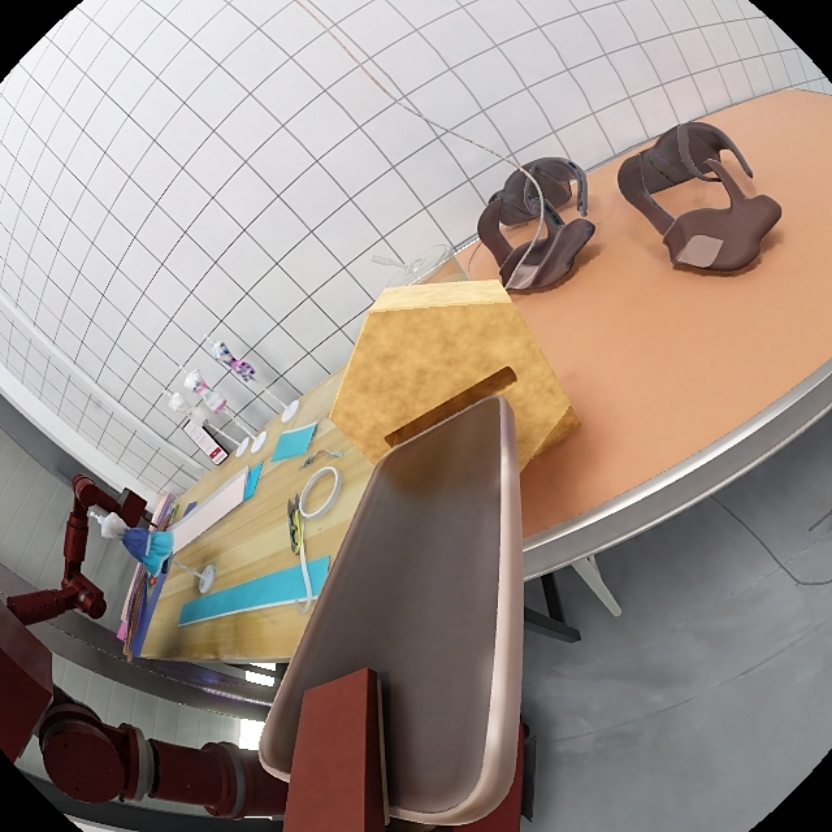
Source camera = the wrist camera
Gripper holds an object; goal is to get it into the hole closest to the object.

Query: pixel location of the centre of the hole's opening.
x=448, y=412
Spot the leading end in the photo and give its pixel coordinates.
x=442, y=430
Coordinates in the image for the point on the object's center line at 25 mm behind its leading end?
x=435, y=459
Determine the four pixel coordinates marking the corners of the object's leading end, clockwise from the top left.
x=388, y=448, x=490, y=392, x=502, y=409, x=400, y=462
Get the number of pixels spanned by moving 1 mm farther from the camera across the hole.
1.6
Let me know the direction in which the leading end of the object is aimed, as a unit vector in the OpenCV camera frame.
[0.18, -0.51, 0.84]
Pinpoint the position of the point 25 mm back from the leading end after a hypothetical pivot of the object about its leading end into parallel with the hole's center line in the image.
x=441, y=461
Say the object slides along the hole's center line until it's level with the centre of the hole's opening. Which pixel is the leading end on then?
x=442, y=420
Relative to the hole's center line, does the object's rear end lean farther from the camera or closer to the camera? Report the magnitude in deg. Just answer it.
1 degree closer
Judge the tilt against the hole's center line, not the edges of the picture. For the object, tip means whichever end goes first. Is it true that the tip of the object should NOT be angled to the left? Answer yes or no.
no
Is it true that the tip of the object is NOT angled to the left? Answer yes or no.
yes
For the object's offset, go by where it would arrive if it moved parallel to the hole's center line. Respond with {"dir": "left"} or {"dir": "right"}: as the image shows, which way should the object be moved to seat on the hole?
{"dir": "right"}
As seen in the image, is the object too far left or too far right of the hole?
Too far left
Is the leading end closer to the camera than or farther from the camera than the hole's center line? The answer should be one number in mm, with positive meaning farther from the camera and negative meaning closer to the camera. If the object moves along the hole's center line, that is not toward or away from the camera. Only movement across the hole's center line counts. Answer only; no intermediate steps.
5.4
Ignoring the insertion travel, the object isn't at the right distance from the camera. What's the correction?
Bring it closer to the camera.
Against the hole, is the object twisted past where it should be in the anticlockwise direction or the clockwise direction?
anticlockwise
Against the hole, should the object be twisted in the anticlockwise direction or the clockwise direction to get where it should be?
clockwise
